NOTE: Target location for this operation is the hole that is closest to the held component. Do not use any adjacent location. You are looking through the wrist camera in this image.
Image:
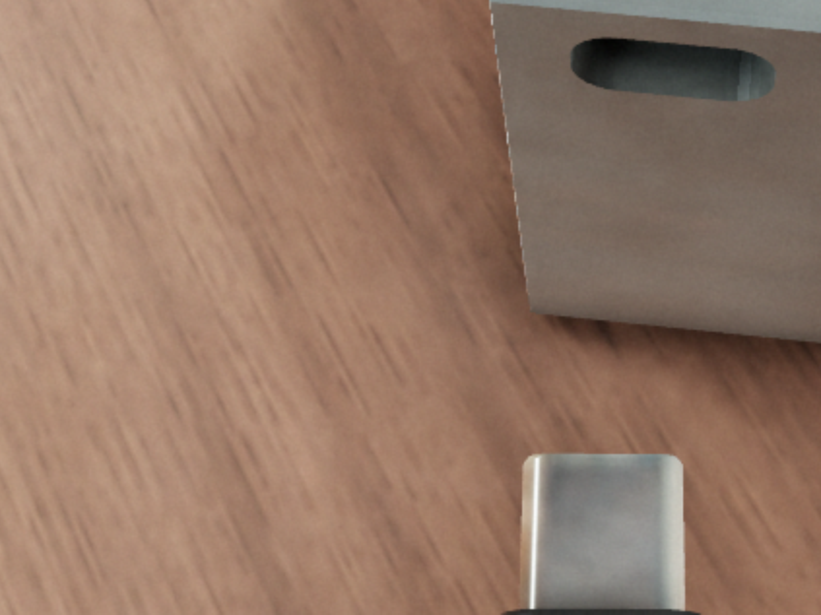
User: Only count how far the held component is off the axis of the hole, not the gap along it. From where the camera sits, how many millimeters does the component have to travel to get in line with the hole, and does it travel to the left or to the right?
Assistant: 1.6 mm, to the right
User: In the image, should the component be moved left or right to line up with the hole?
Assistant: Right
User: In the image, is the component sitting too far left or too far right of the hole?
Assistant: Left
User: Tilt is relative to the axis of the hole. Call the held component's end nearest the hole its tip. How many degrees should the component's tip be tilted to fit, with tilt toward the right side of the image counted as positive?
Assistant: 6°
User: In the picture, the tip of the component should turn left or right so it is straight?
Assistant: right
